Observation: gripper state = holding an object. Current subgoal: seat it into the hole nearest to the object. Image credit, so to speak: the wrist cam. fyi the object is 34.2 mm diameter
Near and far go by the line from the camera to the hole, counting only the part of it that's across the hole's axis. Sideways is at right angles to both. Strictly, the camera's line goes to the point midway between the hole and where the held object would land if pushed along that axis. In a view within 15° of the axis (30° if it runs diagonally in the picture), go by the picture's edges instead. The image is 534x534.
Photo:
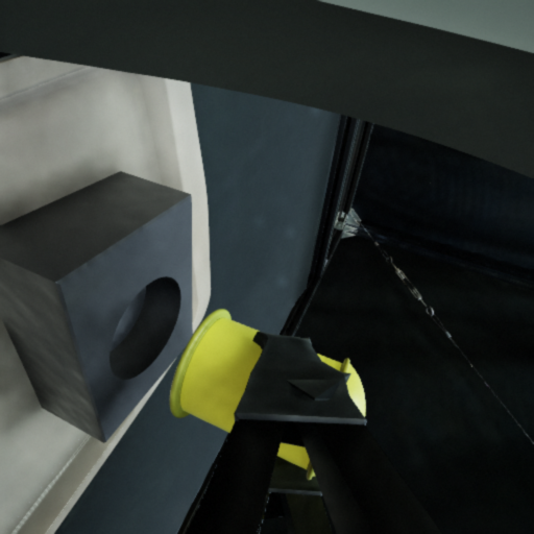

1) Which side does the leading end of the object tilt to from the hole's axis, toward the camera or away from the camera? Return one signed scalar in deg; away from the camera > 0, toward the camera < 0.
1
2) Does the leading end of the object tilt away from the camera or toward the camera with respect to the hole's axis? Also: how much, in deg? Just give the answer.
1 degree away
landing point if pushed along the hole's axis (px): (145, 334)
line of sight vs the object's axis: 71 degrees
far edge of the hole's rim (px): (169, 337)
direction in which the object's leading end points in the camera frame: [-0.91, -0.31, 0.26]
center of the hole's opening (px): (149, 327)
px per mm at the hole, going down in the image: 3.2
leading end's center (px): (201, 360)
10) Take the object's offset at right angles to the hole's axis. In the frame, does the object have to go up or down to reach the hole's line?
It has to go up in the frame.
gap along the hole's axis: 21.1 mm
